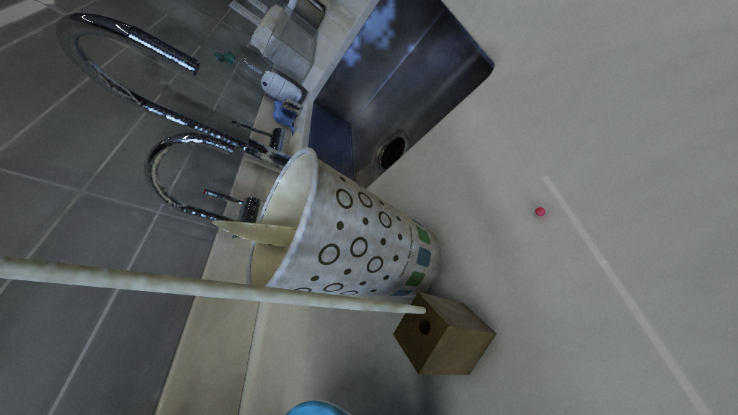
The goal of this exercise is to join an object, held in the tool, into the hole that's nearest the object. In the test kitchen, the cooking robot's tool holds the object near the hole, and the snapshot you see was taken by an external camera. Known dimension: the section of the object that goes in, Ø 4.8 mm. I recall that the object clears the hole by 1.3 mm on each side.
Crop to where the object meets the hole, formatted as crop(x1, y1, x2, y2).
crop(380, 260, 480, 360)
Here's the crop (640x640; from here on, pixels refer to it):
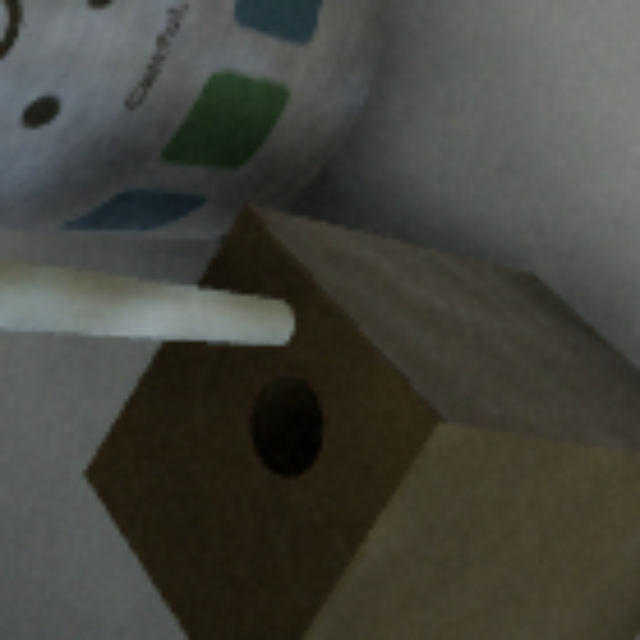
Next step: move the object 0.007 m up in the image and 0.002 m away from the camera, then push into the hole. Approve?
Not yet. That move goes the wrong way. Swing the object's back end 3° up in the image and 5° toward the camera, pivoting on its leading end. Shift the object 0.007 m down in the image and 0.002 m away from the camera. Then slide it straight in.
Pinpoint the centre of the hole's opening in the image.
(286, 425)
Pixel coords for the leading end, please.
(282, 322)
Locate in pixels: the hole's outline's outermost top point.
(289, 374)
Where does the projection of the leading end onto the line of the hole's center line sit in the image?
(257, 421)
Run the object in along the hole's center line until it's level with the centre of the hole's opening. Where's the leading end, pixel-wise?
(310, 328)
